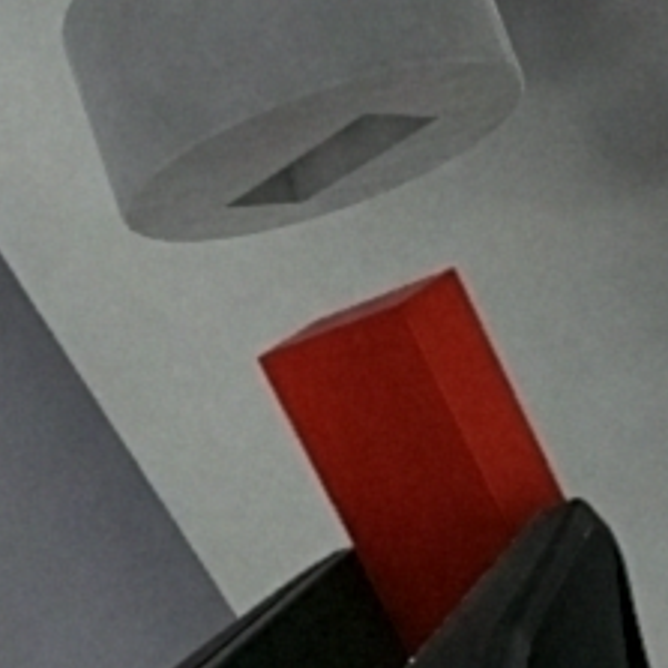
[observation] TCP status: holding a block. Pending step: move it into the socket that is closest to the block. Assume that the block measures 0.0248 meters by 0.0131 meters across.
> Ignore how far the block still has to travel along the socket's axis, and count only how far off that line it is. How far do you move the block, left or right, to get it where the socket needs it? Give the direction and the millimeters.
3.7 mm right
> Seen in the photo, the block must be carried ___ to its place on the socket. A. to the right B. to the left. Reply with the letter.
A
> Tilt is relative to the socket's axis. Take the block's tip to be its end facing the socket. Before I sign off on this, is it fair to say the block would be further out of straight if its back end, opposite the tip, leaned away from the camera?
Yes
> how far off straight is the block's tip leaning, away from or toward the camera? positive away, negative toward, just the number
-14°
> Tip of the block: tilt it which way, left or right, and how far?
6° to the right
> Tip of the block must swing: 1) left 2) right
2
